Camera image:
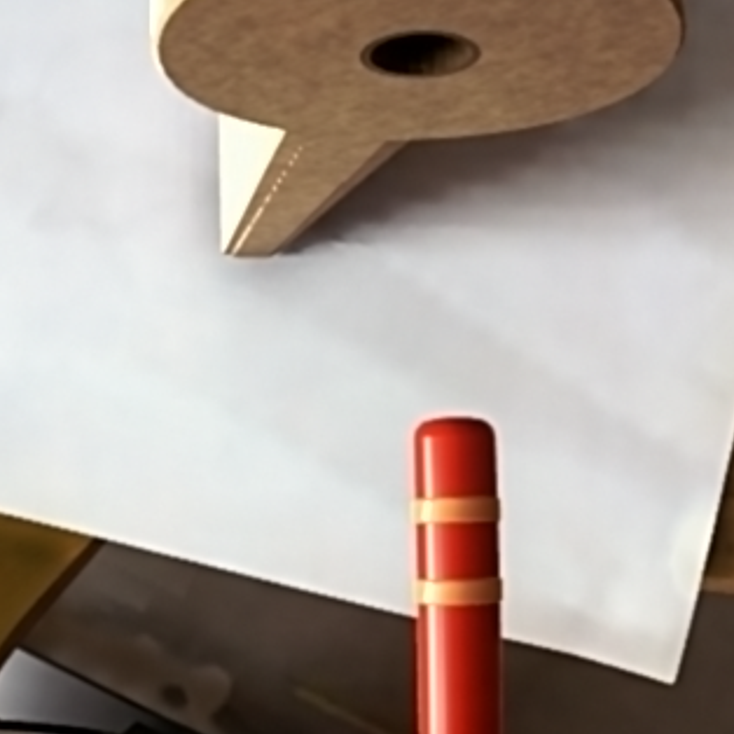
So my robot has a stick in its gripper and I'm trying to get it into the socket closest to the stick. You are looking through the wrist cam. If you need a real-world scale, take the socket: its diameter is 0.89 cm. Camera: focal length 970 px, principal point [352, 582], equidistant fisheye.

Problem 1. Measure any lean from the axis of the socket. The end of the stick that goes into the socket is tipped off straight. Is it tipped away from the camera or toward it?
away

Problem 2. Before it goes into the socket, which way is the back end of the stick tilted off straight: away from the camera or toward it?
The back end is tilted 4° toward the camera.

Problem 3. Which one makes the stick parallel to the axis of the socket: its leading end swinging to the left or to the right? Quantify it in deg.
0°

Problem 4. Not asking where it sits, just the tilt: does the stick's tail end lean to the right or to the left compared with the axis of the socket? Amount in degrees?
0°

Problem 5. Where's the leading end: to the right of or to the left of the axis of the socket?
Right

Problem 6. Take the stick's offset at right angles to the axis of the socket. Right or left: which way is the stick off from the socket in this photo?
It's off to the right.

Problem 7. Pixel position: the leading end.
[453, 419]

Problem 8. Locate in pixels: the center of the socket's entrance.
[420, 55]

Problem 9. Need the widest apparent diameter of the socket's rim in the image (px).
103 px

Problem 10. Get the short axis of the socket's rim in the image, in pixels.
41 px

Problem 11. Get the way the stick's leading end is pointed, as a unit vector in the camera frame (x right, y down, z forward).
[-0.03, -1.00, -0.04]

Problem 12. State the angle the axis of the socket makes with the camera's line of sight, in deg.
65°

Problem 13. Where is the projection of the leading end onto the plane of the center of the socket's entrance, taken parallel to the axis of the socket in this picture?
[436, 65]

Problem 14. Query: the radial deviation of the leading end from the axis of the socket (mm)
3 mm
